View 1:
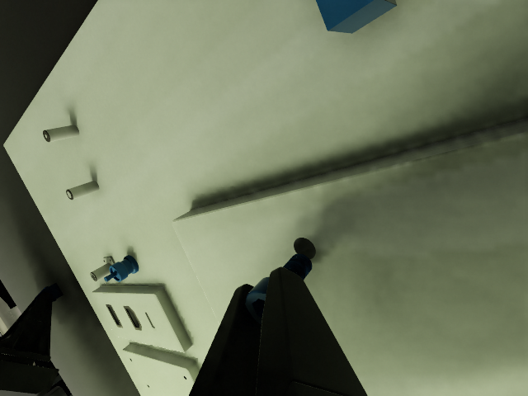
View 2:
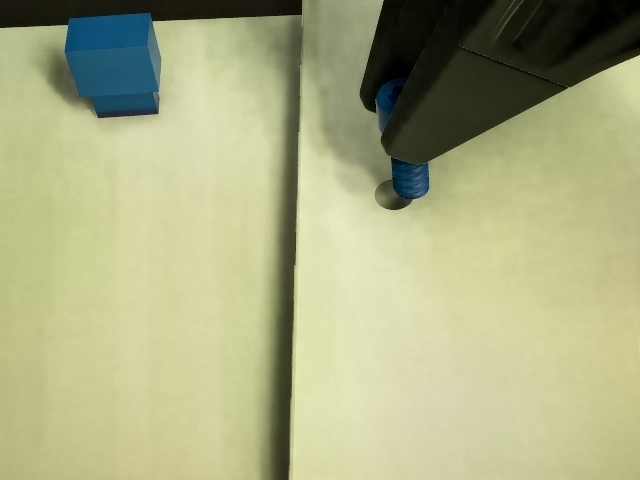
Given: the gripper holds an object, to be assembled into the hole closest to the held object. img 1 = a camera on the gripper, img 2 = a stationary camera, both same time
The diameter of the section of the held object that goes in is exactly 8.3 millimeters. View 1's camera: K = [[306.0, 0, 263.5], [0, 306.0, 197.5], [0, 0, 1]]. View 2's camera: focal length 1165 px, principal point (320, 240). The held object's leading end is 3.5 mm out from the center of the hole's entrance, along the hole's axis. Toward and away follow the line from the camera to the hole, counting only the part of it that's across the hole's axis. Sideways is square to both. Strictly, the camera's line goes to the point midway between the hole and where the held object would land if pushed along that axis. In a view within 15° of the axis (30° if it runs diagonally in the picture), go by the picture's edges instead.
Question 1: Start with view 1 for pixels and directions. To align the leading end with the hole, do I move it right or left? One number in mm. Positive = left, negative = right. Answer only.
3
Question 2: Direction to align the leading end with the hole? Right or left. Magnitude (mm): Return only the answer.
left, 3 mm
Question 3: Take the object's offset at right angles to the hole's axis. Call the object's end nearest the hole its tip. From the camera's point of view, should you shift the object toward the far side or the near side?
The near side
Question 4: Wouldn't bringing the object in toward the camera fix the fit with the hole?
Yes
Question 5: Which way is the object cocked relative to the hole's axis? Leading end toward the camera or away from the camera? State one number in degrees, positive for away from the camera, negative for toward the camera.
5
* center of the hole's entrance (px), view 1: (304, 248)
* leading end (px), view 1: (301, 262)
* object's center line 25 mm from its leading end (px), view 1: (268, 303)
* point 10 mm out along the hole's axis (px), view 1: (291, 262)
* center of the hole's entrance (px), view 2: (394, 194)
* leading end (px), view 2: (411, 187)
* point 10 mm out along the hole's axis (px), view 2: (393, 166)
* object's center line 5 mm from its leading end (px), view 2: (410, 171)
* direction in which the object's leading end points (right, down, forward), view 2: [0.10, 0.65, 0.75]
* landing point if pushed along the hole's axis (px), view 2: (411, 196)
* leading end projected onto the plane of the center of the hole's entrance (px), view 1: (306, 258)
